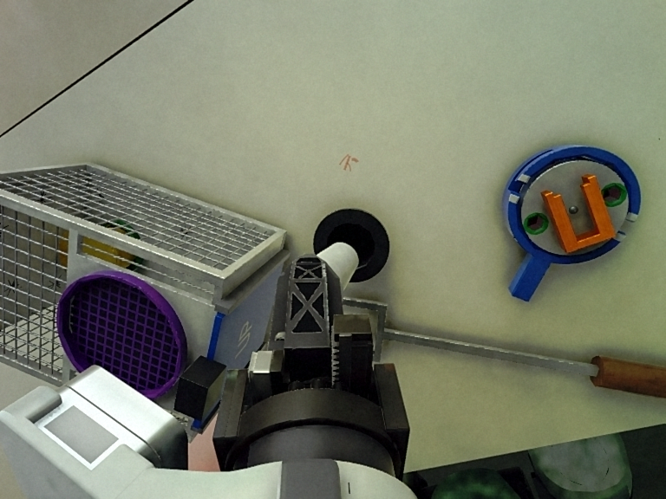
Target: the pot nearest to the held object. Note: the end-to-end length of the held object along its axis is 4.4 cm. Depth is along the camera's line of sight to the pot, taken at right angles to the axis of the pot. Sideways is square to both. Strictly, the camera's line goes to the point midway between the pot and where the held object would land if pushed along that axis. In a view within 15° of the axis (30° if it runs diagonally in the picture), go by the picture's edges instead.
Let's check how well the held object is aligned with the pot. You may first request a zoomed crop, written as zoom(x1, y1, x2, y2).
zoom(290, 190, 390, 290)
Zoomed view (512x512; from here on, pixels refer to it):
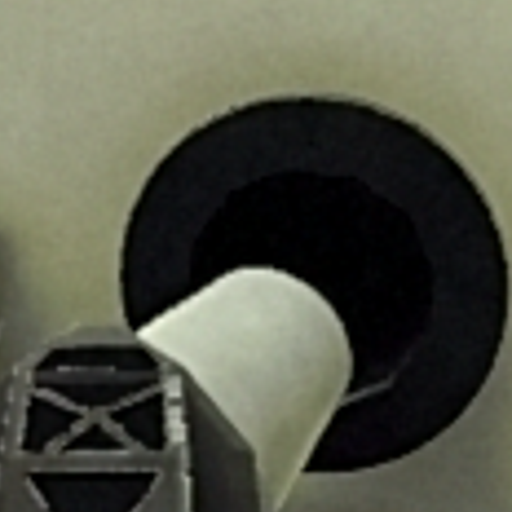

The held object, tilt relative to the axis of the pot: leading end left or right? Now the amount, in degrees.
Right, 8 degrees

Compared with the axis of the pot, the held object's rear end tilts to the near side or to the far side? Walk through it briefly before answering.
If it were straight, the held object would be seen about 21° from end-on
It's seen about 41° from end-on
Its rear end leans 41 - 21 = 20° to the far side, so its leading end points to the near side
So: Far side

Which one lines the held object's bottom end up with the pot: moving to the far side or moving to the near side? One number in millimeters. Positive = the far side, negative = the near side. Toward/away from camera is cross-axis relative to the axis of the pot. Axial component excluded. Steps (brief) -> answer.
Leading end at [276, 342], pot at [309, 290]
Gap along the axis ≈ 15.4 mm
Pushed straight in, it lands at [298, 305]
Its miss has a component of 18.7 px to the far side
Scale that way ≈ 7.44 px/mm
Offset = 18.7 / 7.44 = 2.5 mm
So: -2.5
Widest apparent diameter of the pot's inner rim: 241 px
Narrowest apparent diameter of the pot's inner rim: 225 px
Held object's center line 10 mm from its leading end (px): [237, 384]
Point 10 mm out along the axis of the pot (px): [295, 313]
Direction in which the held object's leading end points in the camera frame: [0.47, -0.47, 0.75]
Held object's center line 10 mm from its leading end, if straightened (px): [259, 369]
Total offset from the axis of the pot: 2.5 mm
